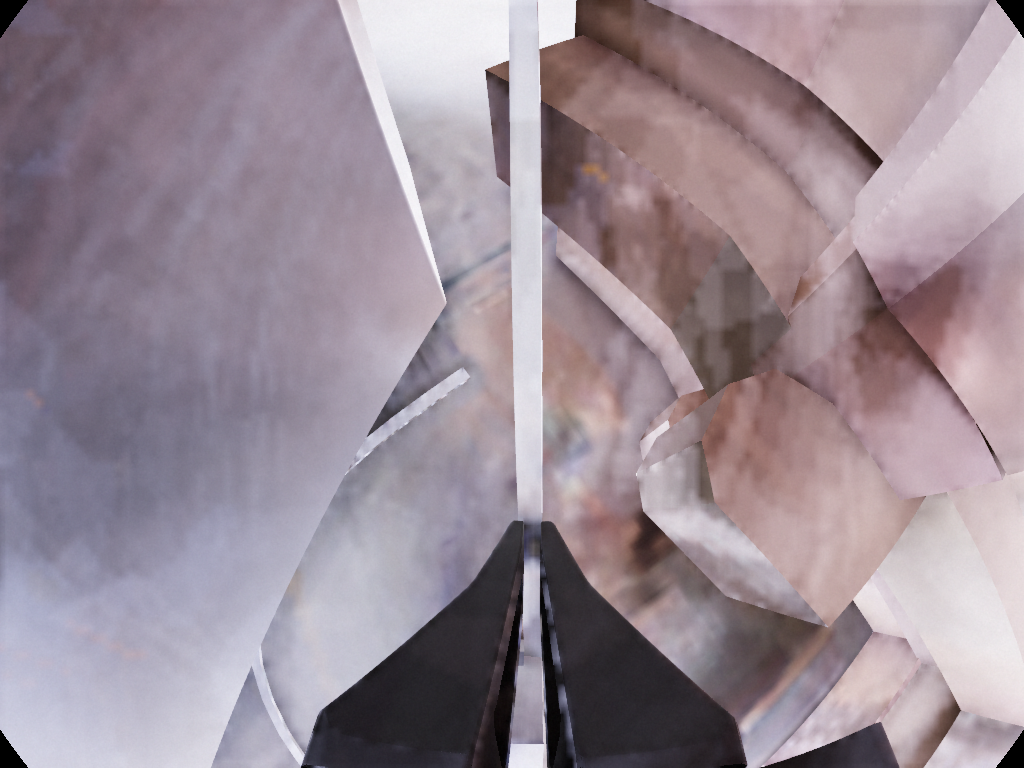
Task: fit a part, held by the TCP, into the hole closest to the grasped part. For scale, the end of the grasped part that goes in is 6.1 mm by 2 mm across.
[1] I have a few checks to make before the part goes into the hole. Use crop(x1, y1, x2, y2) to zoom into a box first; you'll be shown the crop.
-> crop(440, 530, 580, 670)
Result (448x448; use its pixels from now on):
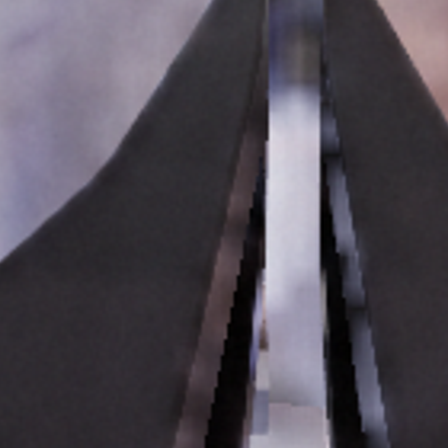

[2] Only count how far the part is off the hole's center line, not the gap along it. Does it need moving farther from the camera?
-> Yes.

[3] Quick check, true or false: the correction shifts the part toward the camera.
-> False

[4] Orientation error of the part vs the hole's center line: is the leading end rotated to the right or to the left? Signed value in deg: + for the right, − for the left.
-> 1

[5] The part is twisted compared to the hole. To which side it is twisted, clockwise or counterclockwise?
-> Clockwise

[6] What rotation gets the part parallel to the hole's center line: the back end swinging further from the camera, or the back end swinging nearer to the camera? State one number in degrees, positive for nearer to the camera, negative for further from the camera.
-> -13

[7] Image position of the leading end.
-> [298, 398]

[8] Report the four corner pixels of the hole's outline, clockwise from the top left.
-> [163, 386], [269, 389], [267, 434], [157, 431]

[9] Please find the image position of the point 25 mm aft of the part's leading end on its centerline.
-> [300, 259]

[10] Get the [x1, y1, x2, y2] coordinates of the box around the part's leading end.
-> [270, 388, 327, 408]

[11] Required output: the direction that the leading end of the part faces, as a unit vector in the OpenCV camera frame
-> [0.03, 0.94, 0.34]

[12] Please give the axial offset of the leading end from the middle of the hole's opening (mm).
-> 2.6 mm

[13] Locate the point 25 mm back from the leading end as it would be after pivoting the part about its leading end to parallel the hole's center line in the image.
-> [301, 220]

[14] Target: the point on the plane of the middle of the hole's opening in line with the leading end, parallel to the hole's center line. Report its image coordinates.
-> [298, 414]
